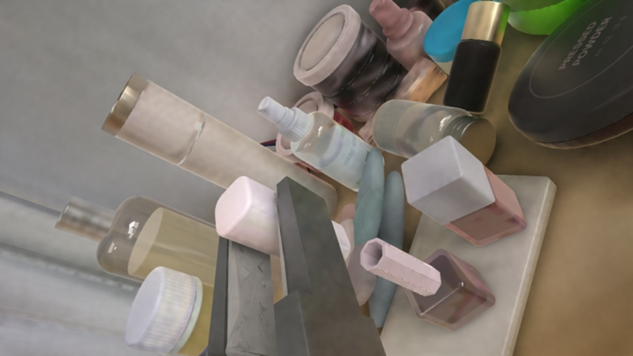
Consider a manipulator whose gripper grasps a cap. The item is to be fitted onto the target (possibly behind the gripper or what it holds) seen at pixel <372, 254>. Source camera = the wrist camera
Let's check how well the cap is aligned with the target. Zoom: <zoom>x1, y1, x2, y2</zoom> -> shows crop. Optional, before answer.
<zoom>200, 96, 460, 356</zoom>
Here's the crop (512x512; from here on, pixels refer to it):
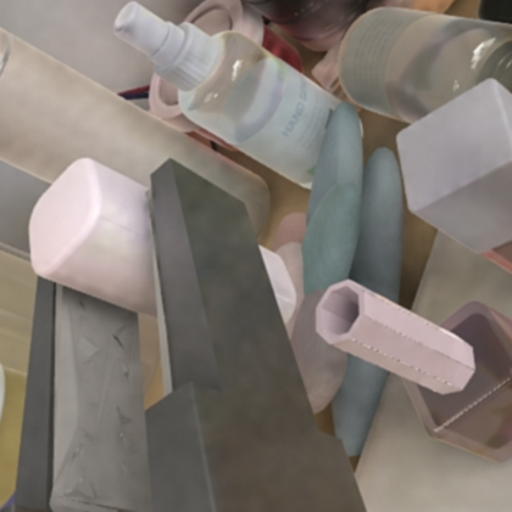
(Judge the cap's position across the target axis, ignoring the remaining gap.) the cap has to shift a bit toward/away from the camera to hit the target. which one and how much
away, 9 mm
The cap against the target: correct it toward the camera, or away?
away
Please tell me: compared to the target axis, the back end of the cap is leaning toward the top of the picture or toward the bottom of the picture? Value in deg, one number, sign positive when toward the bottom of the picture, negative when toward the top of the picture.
0
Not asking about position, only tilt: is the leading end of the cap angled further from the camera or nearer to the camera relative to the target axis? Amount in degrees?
further, 5°
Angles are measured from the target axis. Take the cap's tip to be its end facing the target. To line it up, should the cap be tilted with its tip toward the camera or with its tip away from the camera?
Tilt it 5° with its tip toward the camera.
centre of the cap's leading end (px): [258, 301]
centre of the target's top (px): [339, 311]
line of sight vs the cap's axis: 46°
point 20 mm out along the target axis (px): [272, 278]
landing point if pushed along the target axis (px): [358, 346]
